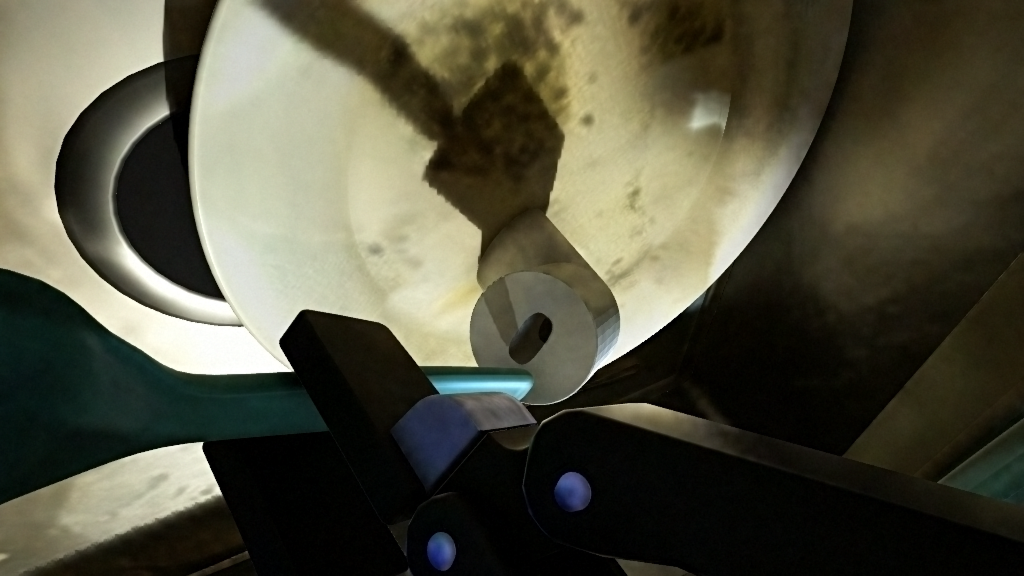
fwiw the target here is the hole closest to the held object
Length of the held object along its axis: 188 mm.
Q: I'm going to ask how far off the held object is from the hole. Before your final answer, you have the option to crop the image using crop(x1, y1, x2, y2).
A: crop(350, 220, 640, 510)
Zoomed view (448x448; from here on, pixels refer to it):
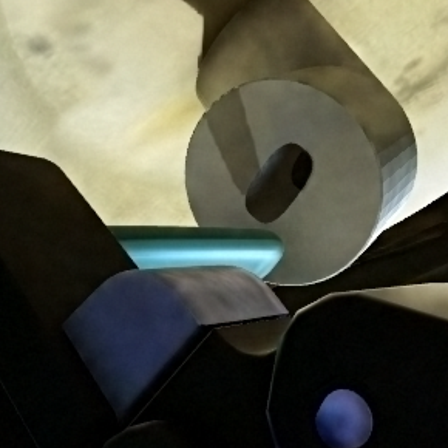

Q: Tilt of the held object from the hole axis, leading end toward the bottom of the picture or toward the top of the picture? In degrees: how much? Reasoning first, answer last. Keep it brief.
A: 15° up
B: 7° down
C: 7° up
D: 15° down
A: Leading end at (271,258)
30 mm back along its center line: (202,262)
If it were straight, that would be at (211,306)
The difference has a component of 39.8 px toward the top of the picture
At about 5.24 px/mm, that's 39.8 / 5.24 = 7.6 mm
Its back end leans asin(7.6 / 30) = 15° that way, so its leading end points toward the bottom of the picture
Answer: D

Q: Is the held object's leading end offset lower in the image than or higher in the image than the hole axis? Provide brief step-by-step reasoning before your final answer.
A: Leading end at (271,258), hole at (277,183)
Gap along the axis ≈ 2.3 mm
Pushed straight in, it lands at (274,255)
Its miss has a component of 72.5 px toward the bottom of the picture
Scale that way ≈ 4.45 px/mm
Offset = 72.5 / 4.45 = 16.3 mm
Answer: Lower

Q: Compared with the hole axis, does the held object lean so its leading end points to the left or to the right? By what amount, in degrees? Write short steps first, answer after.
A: Leading end at (271,258)
30 mm back along its center line: (202,262)
If it were straight, that would be at (211,306)
The difference has a component of 10.8 px to the left
At about 4.95 px/mm, that's 10.8 / 4.95 = 2.2 mm
Its back end leans asin(2.2 / 30) = 4° that way, so its leading end points to the right
Answer: 4° right
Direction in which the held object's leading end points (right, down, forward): [0.44, 0.14, 0.89]
